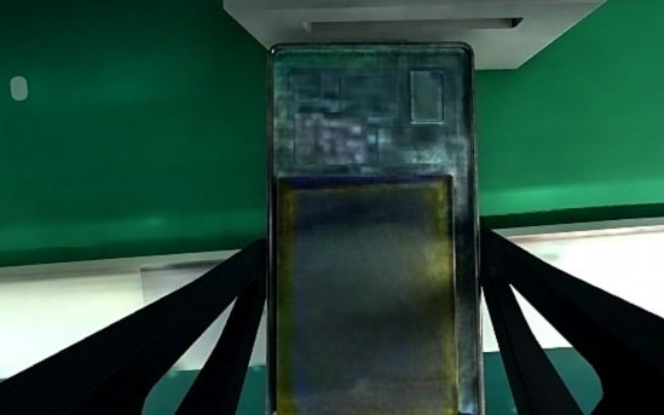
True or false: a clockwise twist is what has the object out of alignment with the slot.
True

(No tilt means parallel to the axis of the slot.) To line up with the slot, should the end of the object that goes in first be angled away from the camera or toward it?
toward

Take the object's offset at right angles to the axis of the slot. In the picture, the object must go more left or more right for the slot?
More right

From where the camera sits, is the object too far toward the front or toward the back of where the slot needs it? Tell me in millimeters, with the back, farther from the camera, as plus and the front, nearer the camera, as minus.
+4.8 mm
